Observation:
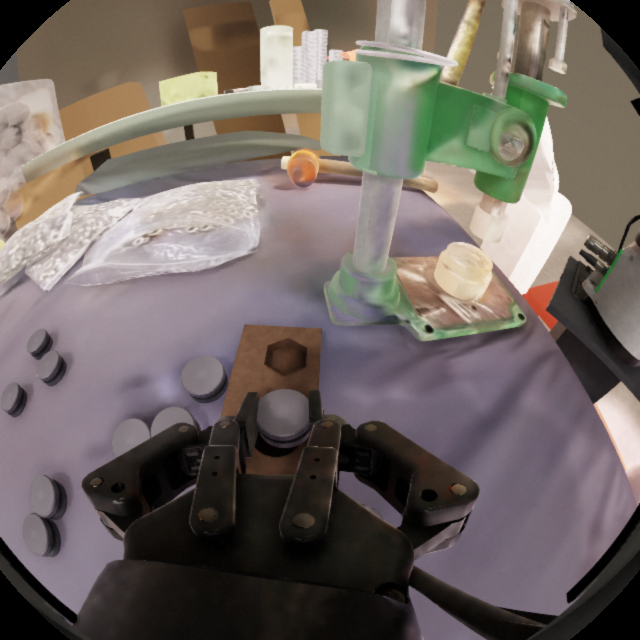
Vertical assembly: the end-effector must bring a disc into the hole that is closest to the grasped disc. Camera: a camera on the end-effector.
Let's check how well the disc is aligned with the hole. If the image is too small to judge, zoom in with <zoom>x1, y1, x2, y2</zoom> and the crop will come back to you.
<zoom>220, 360, 350, 490</zoom>
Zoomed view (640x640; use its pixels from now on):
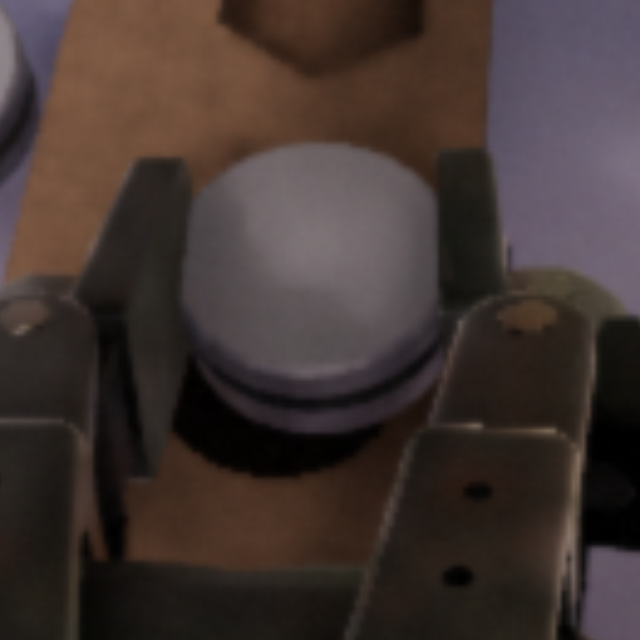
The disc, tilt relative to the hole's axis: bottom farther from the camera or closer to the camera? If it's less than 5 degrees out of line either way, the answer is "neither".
Closer
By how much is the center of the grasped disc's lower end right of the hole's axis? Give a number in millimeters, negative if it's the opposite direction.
6.6
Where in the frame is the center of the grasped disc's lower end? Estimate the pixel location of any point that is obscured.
(323, 321)
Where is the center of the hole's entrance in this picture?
(276, 347)
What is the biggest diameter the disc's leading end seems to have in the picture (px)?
266
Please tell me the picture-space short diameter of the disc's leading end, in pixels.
219
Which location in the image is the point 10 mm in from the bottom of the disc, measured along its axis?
(315, 277)
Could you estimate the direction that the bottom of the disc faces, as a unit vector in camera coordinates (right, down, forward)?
[0.00, 0.81, 0.59]
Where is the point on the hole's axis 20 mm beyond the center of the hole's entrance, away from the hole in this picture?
(257, 288)
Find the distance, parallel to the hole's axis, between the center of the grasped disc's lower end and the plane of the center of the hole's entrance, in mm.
3.8 mm
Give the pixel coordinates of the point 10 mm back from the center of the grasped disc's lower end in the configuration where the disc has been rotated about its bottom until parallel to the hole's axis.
(316, 291)
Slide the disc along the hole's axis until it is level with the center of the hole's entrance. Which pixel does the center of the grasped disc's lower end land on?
(325, 331)
